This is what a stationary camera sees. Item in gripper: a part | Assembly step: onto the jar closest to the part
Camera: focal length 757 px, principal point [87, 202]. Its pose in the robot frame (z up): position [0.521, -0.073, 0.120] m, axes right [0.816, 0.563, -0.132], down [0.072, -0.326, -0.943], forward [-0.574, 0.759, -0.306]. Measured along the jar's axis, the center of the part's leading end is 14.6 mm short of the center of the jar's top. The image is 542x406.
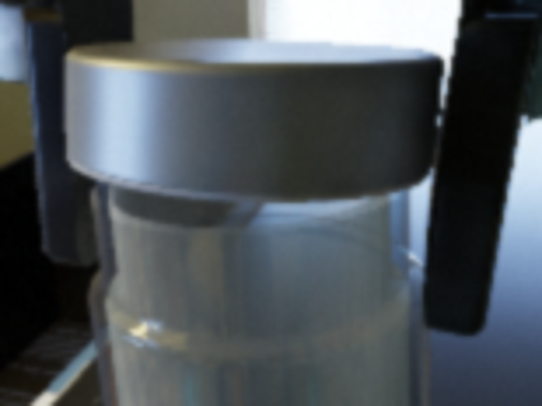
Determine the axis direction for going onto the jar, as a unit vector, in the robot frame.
[0.00, 0.00, -1.00]
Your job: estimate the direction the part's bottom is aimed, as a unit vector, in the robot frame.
[-0.08, -0.12, -0.99]
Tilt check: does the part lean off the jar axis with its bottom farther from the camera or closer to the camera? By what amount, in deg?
4° closer
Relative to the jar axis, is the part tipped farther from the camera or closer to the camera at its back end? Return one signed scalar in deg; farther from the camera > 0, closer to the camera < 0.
+4
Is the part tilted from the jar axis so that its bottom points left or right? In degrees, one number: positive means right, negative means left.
-7
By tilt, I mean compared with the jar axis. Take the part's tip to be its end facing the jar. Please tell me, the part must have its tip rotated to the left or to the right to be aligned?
To the right.
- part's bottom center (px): [241, 158]
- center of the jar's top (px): [248, 264]
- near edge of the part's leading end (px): [246, 203]
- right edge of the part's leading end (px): [426, 164]
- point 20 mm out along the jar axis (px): [238, 117]
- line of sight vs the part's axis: 79°
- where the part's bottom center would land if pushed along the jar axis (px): [248, 263]
